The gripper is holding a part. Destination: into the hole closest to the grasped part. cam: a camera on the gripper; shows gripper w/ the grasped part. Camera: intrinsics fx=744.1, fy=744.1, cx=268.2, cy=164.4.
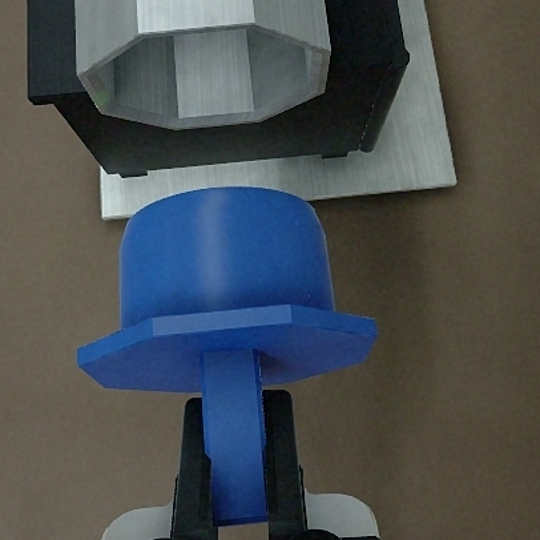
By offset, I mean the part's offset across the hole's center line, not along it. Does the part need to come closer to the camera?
Yes.
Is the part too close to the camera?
No.
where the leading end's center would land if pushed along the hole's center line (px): (211, 98)
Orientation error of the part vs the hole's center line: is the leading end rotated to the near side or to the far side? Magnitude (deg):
far side, 9 degrees
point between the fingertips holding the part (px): (240, 429)
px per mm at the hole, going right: 4.1
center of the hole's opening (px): (209, 85)
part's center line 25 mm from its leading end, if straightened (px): (230, 331)
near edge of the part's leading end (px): (218, 185)
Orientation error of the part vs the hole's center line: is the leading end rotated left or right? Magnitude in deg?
0 degrees
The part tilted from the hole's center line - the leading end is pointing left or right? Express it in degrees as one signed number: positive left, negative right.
0
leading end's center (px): (221, 225)
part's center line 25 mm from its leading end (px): (229, 328)
